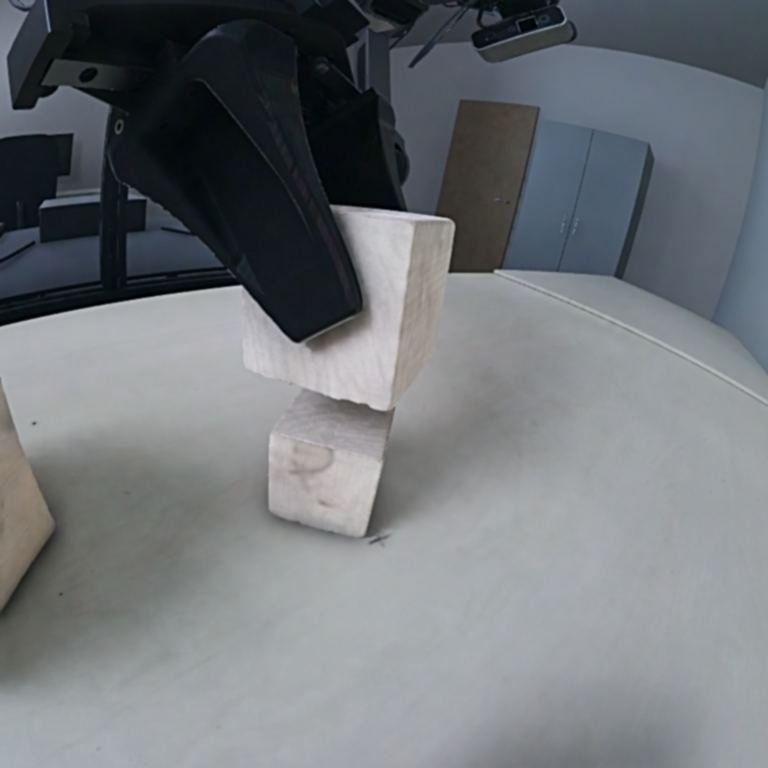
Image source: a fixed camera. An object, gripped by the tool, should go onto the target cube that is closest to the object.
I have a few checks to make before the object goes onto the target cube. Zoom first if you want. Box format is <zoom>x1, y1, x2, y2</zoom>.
<zoom>180, 140, 560, 520</zoom>
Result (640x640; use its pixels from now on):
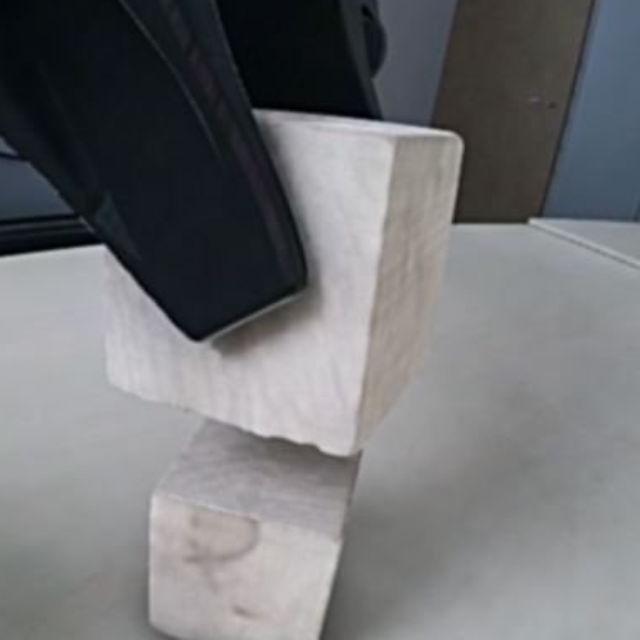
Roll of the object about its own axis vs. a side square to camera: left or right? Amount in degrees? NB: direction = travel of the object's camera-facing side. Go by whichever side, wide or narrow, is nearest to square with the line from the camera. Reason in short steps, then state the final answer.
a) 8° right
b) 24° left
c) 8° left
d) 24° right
Across its bottom, its midline runs from (178, 346) to (398, 402)
Square to the camera, that would run from (160, 364) to (402, 381)
So it's rolled about 24° left
So: b
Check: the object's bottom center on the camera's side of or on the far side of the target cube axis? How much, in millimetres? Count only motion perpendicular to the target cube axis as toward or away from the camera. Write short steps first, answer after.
Bottom at (281, 372), target cube at (267, 464)
Gap along the axis ≈ 21.7 mm
Pushed straight on, it lands at (266, 463)
Its miss has a component of 0.6 px away from the camera
Scale that way ≈ 2.56 px/mm
Offset = 0.6 / 2.56 = 0.2 mm
So: Far side, 0.2 mm
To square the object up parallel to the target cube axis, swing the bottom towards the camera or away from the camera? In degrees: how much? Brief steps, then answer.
If it were straight, the object would be seen about 65° from end-on
It's seen about 66° from end-on
Its tail end leans 66 - 65 = 1° away from the camera, so its bottom points towards the camera
So: Away, 1°
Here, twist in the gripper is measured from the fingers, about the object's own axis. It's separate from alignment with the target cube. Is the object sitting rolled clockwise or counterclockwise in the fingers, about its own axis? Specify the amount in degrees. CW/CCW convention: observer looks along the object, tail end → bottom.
Clockwise, 1°
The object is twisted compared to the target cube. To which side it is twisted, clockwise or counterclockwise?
Clockwise
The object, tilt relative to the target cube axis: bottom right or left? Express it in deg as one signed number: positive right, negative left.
5
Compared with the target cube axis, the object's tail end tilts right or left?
Left
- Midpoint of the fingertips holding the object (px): (321, 262)
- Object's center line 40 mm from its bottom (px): (298, 169)
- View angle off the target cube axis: 57°
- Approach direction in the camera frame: [-0.19, 0.87, 0.46]
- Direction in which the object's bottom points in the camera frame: [-0.11, 0.89, 0.45]
